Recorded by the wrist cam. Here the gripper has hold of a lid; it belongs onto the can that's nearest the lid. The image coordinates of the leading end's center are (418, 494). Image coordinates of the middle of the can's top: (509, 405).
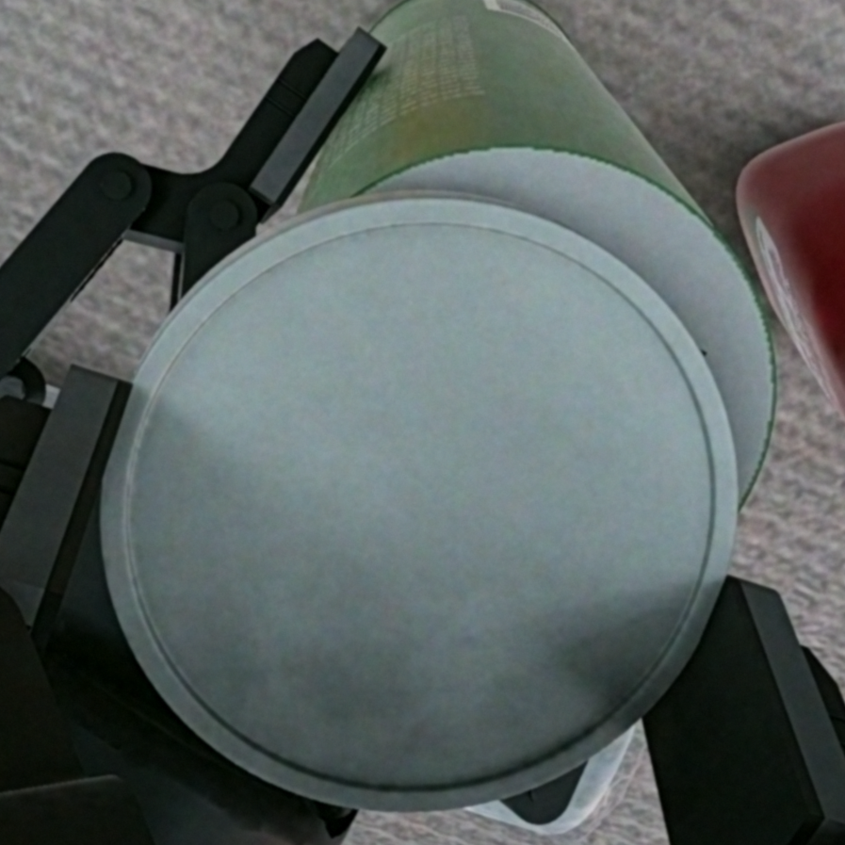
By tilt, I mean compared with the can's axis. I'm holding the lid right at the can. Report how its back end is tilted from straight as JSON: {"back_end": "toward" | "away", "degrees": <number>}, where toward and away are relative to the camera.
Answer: {"back_end": "toward", "degrees": 8}

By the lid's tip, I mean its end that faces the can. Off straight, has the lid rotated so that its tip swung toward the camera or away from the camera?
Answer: Away from the camera

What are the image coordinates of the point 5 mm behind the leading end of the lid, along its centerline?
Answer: (423, 508)

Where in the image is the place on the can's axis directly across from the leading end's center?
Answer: (519, 466)

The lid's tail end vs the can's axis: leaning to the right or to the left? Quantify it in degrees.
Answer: Right, 7 degrees

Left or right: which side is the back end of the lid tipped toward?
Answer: Right

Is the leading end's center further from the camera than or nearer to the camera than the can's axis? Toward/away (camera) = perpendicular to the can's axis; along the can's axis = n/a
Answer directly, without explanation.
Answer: Further

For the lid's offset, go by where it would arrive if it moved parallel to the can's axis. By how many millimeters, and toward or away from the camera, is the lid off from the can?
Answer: 2.5 mm away from the camera.

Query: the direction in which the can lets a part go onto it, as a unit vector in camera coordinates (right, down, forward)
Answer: [0.01, -0.32, 0.95]

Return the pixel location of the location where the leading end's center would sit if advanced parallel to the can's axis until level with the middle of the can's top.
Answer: (418, 430)

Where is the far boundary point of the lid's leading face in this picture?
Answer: (447, 773)
